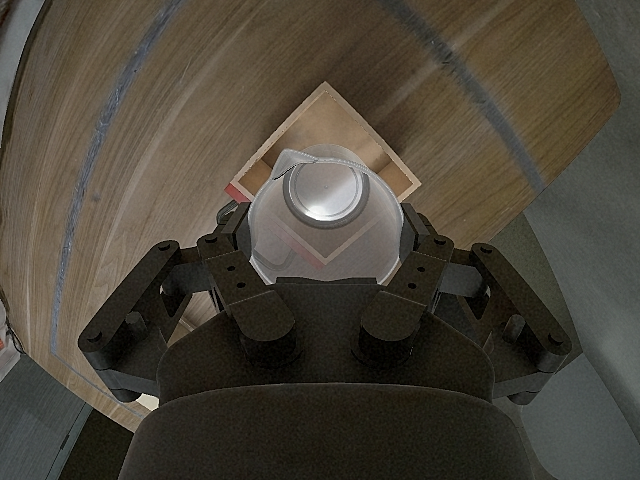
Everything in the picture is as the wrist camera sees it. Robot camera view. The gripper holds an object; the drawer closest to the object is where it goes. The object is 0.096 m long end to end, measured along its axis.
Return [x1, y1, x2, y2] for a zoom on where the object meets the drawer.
[160, 30, 510, 380]
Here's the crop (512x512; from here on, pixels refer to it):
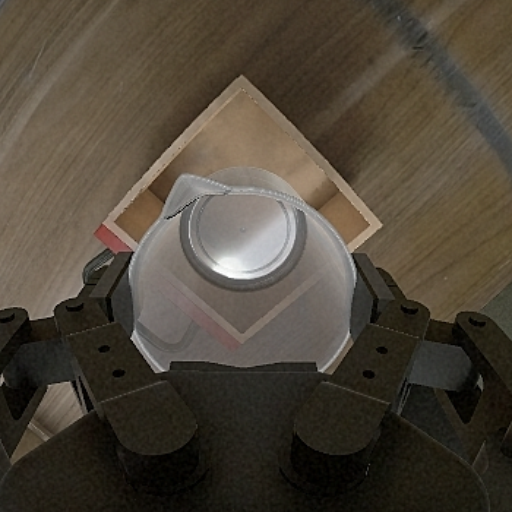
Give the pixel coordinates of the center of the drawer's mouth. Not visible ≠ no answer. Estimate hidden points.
[241, 220]
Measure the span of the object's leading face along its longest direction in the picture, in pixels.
114 px
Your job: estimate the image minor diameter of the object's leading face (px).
110 px
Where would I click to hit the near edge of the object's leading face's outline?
[246, 172]
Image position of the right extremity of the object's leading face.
[300, 232]
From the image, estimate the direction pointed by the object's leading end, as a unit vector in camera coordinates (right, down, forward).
[0.02, -0.42, 0.91]
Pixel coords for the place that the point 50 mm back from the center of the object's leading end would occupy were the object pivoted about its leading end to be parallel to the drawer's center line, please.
[241, 265]
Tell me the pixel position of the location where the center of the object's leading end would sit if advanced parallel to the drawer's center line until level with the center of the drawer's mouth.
[243, 222]
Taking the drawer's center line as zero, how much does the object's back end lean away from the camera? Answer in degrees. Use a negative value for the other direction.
-3
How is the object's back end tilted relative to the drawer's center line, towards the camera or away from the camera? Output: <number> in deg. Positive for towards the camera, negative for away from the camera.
3
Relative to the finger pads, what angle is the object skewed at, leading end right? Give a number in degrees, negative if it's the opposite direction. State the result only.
1
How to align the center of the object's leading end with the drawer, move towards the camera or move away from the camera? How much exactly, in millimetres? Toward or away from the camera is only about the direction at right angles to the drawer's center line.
Towards, 1 mm
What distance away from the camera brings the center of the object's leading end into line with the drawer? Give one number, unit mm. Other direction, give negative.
-1
